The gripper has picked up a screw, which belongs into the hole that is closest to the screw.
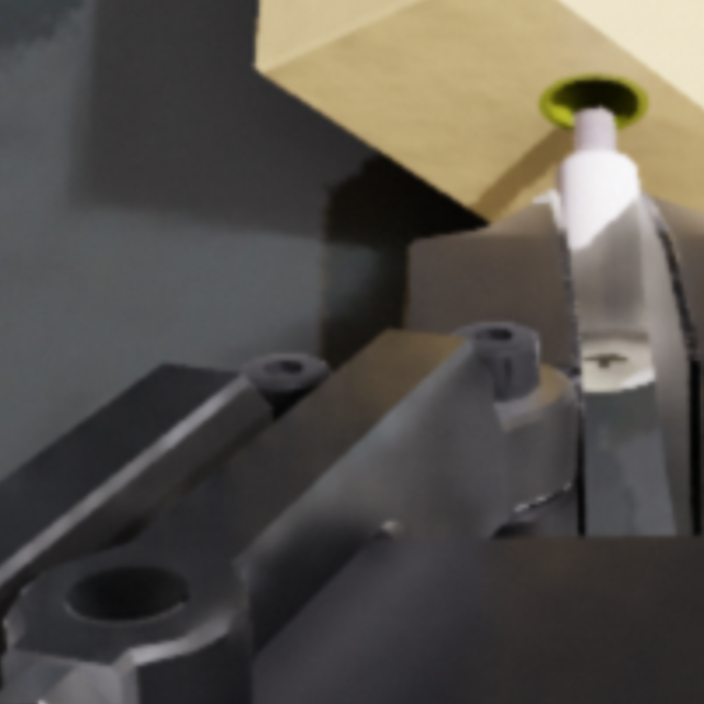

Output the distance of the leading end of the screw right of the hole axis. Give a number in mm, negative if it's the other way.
0
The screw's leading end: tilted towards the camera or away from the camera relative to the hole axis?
Towards
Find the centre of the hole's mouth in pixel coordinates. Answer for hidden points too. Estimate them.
(593, 103)
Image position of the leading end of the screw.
(593, 114)
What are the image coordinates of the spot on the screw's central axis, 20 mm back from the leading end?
(602, 328)
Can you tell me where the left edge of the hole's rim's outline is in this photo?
(547, 104)
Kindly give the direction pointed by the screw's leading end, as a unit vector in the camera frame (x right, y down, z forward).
[-0.01, -0.81, 0.58]
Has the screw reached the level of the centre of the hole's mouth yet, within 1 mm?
Yes
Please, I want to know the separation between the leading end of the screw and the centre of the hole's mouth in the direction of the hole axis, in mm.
1 mm
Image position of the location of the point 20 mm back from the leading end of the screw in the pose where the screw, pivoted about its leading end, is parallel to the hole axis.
(598, 319)
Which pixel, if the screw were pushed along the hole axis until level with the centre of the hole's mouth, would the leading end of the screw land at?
(593, 108)
